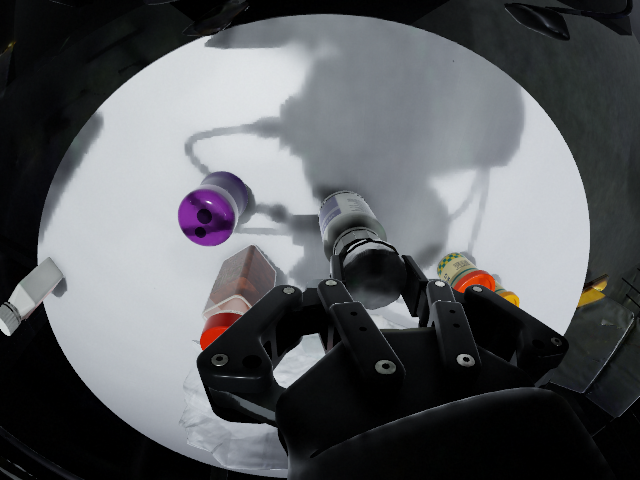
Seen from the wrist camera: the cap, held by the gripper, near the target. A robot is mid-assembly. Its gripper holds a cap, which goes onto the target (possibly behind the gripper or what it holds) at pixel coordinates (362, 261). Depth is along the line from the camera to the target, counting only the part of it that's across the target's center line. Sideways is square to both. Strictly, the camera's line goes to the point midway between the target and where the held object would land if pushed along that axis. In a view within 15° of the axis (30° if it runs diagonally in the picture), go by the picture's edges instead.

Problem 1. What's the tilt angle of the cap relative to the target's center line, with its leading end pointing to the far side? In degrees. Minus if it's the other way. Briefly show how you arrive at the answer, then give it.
If it were straight, the cap would be seen about 36° from end-on
It's seen about 25° from end-on
Its rear end leans 36 - 25 = 11° to the near side, so its leading end points to the far side
=> 11
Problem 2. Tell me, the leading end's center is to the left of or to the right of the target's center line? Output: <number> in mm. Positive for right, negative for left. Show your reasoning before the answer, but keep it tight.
Leading end at (370, 270), target at (362, 261)
Gap along the axis ≈ 13.1 mm
Pushed straight on, it lands at (366, 259)
Its miss has a component of 4.2 px right
Scale that way ≈ 1.54 px/mm
Offset = 4.2 / 1.54 = 2.7 mm
=> 2.7
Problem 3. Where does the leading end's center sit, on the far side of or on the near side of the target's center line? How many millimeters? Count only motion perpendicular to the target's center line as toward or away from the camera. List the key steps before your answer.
Leading end at (370, 270), target at (362, 261)
Gap along the axis ≈ 13.1 mm
Pushed straight on, it lands at (366, 259)
Its miss has a component of 0.4 px to the near side
Scale that way ≈ 1.28 px/mm
Offset = 0.4 / 1.28 = 0.3 mm
=> Near side, 0.3 mm
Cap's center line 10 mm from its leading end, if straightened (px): (374, 279)
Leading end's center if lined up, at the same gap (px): (366, 272)
